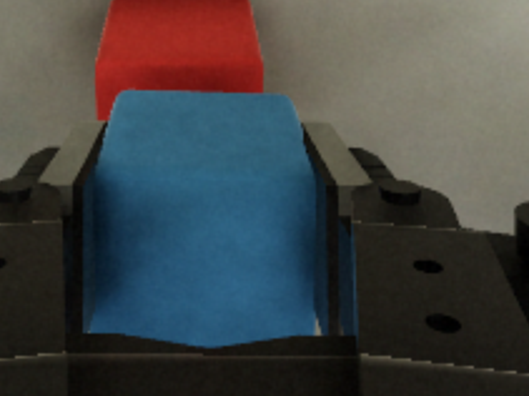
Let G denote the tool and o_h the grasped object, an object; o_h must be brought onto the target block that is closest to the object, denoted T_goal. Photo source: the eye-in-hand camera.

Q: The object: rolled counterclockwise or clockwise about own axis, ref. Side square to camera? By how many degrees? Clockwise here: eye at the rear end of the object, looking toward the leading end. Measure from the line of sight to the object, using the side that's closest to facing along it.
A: 2.0° clockwise
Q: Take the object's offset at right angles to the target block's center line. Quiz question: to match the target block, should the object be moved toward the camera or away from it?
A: Away from it
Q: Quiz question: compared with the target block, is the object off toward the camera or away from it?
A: Toward it
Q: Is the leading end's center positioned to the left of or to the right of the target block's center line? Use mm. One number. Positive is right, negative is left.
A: 4.4
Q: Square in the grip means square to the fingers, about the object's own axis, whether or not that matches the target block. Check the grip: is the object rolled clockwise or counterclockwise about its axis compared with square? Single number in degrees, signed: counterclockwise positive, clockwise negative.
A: -1.5
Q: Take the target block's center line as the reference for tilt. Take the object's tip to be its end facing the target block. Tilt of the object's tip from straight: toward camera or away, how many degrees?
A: Away, 10.1°
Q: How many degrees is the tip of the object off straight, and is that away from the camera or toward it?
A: 10.1°, away from the camera
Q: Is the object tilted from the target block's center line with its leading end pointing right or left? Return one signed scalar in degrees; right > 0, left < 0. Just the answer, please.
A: 0.8
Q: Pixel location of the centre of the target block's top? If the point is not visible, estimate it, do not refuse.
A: [180, 146]
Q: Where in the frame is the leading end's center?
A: [202, 181]
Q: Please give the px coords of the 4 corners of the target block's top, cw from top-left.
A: [94, 66], [262, 64], [260, 221], [103, 223]
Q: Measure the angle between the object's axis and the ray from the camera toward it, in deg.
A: 27.7
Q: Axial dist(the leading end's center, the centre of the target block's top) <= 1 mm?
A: No
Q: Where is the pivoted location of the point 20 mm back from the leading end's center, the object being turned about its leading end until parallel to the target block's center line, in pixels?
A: [204, 258]
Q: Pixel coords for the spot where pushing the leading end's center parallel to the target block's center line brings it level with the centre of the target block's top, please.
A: [200, 140]
